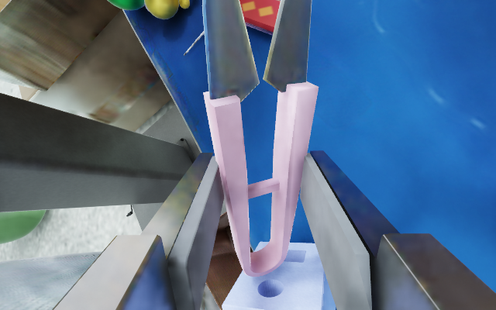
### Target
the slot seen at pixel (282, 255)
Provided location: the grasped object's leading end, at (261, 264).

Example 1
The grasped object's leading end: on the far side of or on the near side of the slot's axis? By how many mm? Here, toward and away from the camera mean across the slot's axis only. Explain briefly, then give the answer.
Leading end at (261, 264), slot at (282, 255)
Gap along the axis ≈ 7.0 mm
Pushed straight in, it lands at (263, 279)
Its miss has a component of 22.0 px to the near side
Scale that way ≈ 1.24 px/mm
Offset = 22.0 / 1.24 = 17.7 mm
Answer: 17.7 mm to the near side

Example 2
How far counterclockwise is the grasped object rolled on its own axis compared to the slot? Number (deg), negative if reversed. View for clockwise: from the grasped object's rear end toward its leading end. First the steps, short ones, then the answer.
Across its leading end, its midline runs from (250, 268) to (271, 260)
Matched to the slot, that would run from (250, 261) to (272, 267)
So it's rolled about 38° counterclockwise
Answer: 38

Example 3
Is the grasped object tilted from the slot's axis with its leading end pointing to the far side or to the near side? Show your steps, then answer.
If it were straight, the grasped object would be seen about 59° from end-on
It's seen about 31° from end-on
Its rear end leans 59 - 31 = 28° to the near side, so its leading end points to the far side
Answer: far side

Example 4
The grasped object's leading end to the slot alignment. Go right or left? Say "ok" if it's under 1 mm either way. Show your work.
Leading end at (261, 264), slot at (282, 255)
Gap along the axis ≈ 7.0 mm
Pushed straight in, it lands at (263, 279)
Its miss has a component of 22.6 px left
Scale that way ≈ 2.13 px/mm
Offset = 22.6 / 2.13 = 10.6 mm
Answer: right

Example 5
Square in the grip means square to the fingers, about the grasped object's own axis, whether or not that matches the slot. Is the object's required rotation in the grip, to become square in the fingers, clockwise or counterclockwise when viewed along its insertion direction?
Clockwise

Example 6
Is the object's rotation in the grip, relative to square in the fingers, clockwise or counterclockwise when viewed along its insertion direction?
Counterclockwise

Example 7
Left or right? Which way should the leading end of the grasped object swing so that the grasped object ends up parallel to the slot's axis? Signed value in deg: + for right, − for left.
6
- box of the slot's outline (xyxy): [258, 248, 306, 262]
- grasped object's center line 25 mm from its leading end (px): (261, 226)
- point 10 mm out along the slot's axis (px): (280, 236)
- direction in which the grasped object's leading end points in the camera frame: [0.03, 0.83, 0.56]
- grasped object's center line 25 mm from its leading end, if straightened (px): (252, 209)
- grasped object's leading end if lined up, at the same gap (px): (281, 242)
